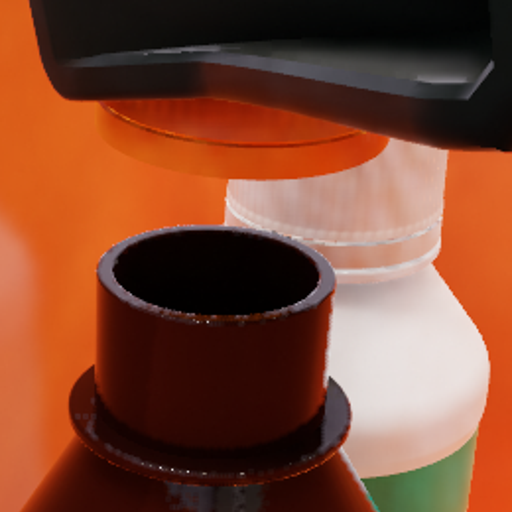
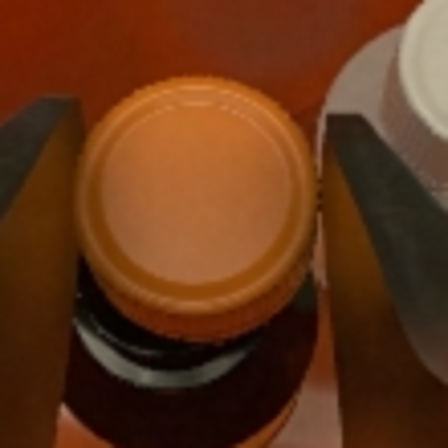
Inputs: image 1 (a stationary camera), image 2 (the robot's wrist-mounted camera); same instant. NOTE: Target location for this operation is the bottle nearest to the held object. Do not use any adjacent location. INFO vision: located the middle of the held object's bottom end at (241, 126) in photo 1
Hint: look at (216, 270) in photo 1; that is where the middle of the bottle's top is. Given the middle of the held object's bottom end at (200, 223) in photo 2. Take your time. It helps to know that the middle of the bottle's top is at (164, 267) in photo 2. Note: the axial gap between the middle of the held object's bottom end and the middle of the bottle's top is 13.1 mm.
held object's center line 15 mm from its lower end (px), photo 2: (195, 194)
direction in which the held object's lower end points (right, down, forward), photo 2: [-0.01, 0.32, 0.95]
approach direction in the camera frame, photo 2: [-0.02, 0.33, 0.94]
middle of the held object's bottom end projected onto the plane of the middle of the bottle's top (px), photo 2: (203, 245)
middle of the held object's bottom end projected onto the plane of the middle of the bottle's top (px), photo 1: (235, 248)

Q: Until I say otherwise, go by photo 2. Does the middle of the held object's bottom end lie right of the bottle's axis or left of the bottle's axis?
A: right

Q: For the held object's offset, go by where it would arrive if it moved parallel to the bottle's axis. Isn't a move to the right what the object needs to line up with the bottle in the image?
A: No

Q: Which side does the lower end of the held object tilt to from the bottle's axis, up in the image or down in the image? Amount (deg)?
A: up, 1 degree

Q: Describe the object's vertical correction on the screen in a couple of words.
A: Move it down

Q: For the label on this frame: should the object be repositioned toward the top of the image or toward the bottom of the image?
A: Bottom

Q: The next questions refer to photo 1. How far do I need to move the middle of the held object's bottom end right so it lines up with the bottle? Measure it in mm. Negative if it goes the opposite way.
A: -2

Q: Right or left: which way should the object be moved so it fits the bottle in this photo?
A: left
